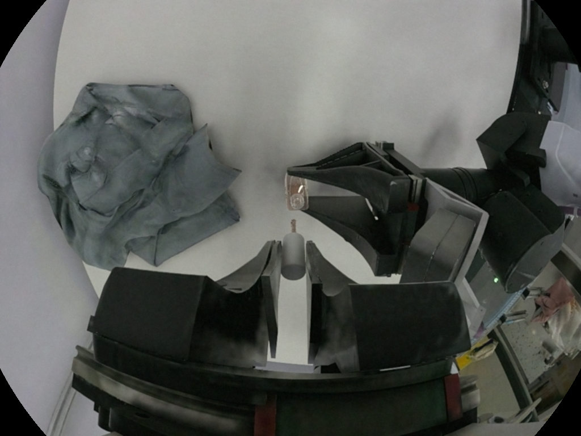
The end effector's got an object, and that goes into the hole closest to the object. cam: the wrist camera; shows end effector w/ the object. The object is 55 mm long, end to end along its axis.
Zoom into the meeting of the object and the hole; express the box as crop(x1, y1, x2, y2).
crop(240, 150, 340, 250)
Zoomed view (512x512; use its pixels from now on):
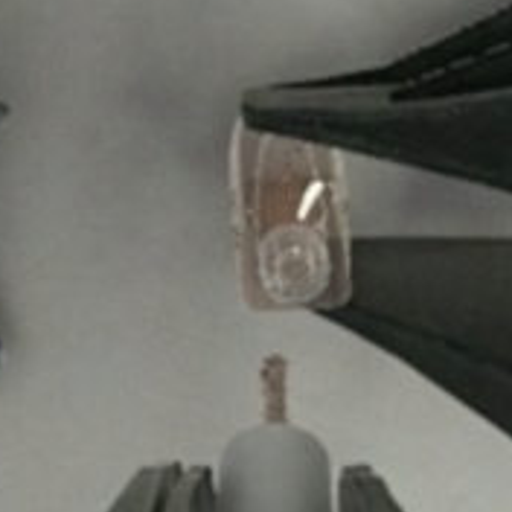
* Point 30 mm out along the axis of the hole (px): (297,370)
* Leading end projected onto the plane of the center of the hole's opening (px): (274,297)
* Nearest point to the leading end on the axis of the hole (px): (296,339)
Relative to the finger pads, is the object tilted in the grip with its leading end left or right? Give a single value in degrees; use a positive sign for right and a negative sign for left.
-1.4
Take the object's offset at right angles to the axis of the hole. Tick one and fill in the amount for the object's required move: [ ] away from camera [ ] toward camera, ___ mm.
Toward camera, 4.0 mm
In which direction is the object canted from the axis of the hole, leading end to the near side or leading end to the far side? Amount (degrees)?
Near side, 3.5°
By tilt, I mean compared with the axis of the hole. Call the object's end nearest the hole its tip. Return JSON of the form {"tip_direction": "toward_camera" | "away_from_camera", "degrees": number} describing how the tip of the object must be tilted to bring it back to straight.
{"tip_direction": "away_from_camera", "degrees": 3.5}
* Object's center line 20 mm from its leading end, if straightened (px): (274,437)
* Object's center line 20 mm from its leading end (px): (274,445)
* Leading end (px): (274,362)
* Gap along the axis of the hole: 21.0 mm
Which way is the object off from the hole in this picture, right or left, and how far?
Left, 3.2 mm
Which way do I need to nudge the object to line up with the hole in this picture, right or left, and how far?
Right, 3.2 mm
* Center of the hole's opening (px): (294,276)
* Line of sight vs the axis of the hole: 26.2°
